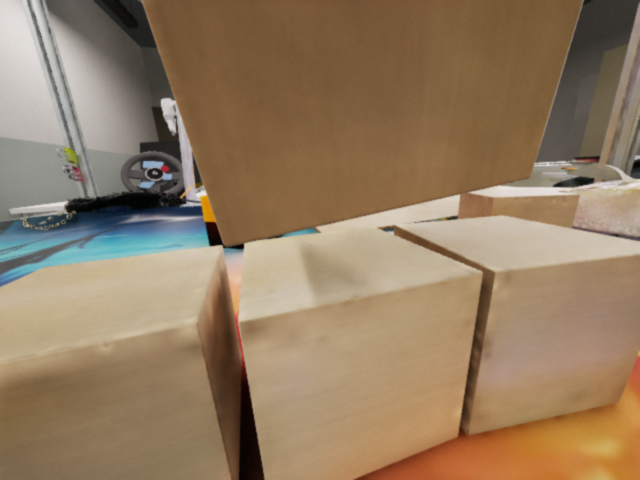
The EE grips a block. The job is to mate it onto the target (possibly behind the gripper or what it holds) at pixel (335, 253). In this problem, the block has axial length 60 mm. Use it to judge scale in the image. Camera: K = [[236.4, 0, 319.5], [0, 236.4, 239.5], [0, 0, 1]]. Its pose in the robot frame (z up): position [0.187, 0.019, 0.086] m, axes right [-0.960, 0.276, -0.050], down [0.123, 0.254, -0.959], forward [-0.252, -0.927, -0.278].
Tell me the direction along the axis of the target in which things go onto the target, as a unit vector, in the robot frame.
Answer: [0.00, 0.00, -1.00]
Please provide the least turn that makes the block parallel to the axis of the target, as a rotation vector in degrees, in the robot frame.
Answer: [10, -6, 0]
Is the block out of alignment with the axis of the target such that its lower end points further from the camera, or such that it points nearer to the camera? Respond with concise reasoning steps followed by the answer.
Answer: Lower end at (340, 177)
30 mm back along its center line: (330, 37)
If it were straight, that would be at (336, 47)
The difference has a component of 13.6 px nearer to the camera
At about 2.29 px/mm, that's 13.6 / 2.29 = 5.9 mm
Its upper end leans asin(5.9 / 30) = 11° that way, so its lower end points further from the camera
Answer: Further
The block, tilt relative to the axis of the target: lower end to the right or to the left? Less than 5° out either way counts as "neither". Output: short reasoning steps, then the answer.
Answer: Lower end at (340, 177)
30 mm back along its center line: (330, 37)
If it were straight, that would be at (336, 47)
The difference has a component of 5.9 px to the left
At about 4.45 px/mm, that's 5.9 / 4.45 = 1.3 mm
Its upper end leans asin(1.3 / 30) = 2° that way, so its lower end points to the right
Answer: neither
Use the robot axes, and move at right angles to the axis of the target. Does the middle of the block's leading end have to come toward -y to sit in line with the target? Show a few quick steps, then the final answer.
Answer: Move to the right ≈ -2.2 mm, along [-0.94, 0.34, 0.00]
Move further from the camera ≈ 7.8 mm, along [-0.34, -0.94, 0.00]
y: -2.2 × 0.34 + 7.8 × -0.94 = -8.1 mm
Answer: Yes
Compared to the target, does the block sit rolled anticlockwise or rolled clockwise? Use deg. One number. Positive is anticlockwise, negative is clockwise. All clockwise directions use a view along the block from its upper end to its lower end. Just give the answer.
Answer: 1
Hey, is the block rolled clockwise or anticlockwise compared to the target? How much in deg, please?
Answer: Anticlockwise, 1°
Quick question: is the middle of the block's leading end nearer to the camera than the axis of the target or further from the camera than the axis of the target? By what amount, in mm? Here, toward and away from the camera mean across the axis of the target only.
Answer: Nearer, 7.8 mm
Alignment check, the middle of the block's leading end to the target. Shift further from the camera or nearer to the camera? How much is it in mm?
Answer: Further, 7.8 mm
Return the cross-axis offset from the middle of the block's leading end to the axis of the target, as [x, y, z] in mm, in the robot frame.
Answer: [-0.5, -8.1, 0.0]
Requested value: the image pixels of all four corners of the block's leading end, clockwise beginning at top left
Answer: (232, 177), (381, 152), (531, 179), (224, 249)
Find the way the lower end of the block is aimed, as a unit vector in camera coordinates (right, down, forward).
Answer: [0.11, 0.88, 0.46]
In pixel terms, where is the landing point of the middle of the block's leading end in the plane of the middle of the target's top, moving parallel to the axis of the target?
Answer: (342, 261)
